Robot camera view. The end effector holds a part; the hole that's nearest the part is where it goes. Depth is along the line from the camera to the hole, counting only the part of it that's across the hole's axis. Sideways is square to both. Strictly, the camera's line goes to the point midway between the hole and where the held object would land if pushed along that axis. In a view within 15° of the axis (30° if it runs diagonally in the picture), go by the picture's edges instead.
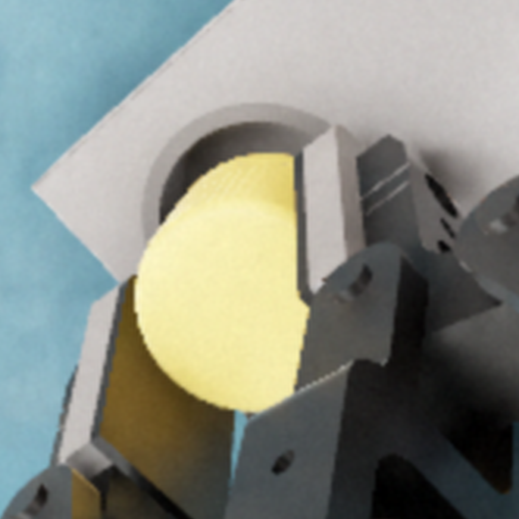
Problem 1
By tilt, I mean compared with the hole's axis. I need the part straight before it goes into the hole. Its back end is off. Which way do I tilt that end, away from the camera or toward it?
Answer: Away from the camera.
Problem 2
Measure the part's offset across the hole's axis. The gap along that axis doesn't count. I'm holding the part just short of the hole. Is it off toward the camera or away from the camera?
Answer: It's off away from the camera.
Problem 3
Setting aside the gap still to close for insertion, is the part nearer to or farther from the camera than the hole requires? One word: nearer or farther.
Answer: farther
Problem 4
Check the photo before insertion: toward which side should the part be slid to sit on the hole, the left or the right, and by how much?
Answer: The left, 3 mm
